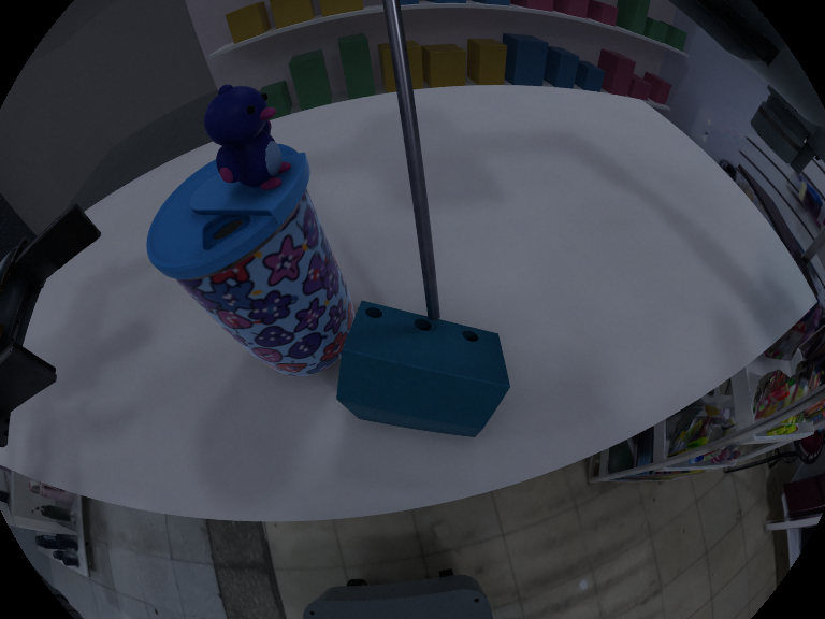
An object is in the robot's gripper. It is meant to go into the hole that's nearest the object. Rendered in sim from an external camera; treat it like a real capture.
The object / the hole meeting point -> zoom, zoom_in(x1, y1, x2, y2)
zoom_in(380, 270, 490, 380)
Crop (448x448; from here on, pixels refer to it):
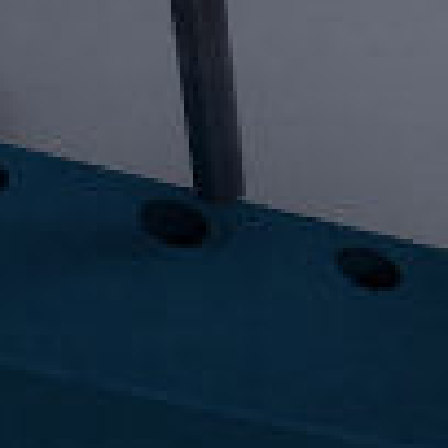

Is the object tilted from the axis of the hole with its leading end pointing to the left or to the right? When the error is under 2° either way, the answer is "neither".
Right

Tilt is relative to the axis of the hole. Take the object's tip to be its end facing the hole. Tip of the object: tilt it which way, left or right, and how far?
20° to the left

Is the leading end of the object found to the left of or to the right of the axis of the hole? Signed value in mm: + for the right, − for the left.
+4.0

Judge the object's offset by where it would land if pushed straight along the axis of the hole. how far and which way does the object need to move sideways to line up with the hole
4.0 mm left

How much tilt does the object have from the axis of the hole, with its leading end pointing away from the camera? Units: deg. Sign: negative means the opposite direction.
+8

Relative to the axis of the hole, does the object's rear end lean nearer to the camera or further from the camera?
Nearer

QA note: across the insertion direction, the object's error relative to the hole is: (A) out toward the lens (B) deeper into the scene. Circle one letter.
B

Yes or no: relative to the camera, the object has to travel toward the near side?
Yes
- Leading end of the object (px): (220, 191)
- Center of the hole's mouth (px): (174, 222)
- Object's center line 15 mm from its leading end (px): (208, 87)
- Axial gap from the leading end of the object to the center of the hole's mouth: 5.1 mm
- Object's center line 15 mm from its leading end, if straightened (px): (256, 86)
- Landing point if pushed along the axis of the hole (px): (208, 225)
